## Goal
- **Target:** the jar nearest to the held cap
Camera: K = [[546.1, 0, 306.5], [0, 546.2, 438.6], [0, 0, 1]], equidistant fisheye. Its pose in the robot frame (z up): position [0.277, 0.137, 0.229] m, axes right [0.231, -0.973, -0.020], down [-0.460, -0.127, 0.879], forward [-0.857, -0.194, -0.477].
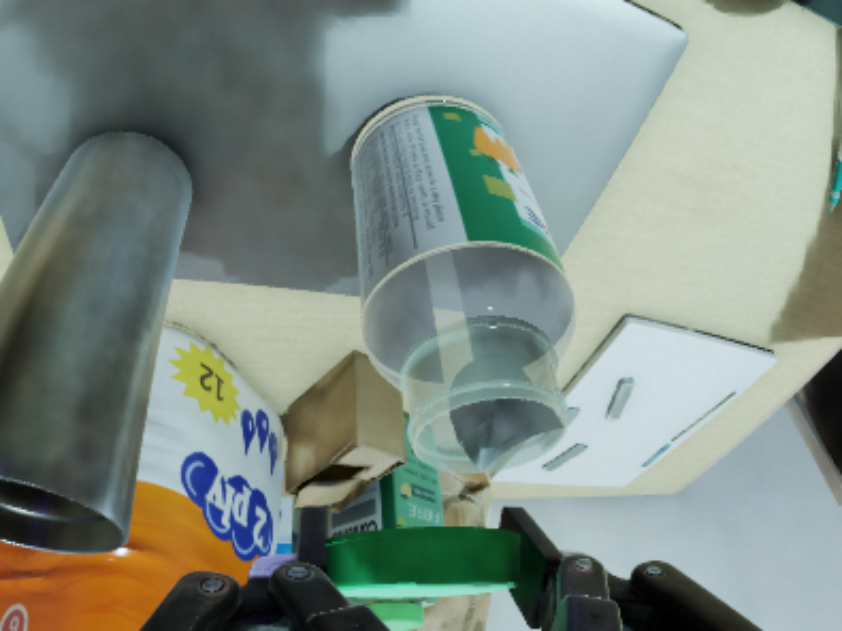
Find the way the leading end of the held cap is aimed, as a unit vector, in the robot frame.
[0.15, 0.04, -0.99]
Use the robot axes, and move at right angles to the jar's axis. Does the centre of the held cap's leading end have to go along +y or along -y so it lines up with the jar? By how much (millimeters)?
24.7 mm -y
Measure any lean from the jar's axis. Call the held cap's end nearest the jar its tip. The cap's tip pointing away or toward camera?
toward
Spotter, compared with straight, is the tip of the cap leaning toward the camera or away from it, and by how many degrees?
Toward the camera, 9°
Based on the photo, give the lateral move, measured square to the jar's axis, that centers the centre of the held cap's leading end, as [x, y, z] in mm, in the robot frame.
[7.7, -24.7, 0.0]
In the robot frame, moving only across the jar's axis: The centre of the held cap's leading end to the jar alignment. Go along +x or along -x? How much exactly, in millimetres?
7.7 mm +x
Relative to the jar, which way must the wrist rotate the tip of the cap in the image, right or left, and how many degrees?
Left, 2 degrees
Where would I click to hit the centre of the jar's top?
(490, 440)
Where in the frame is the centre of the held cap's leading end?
(419, 544)
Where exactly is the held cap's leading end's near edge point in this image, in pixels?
(407, 527)
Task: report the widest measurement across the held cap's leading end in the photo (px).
202
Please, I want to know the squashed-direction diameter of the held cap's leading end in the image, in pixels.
30
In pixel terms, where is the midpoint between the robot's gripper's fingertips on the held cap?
(411, 527)
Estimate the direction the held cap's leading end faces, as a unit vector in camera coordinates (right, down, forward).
[0.02, -0.94, 0.34]
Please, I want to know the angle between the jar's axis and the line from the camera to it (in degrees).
63
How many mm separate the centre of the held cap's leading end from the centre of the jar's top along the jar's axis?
34.4 mm
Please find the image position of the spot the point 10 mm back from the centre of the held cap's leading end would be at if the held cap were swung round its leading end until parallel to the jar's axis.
(421, 577)
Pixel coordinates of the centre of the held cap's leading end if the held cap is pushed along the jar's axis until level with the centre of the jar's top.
(412, 441)
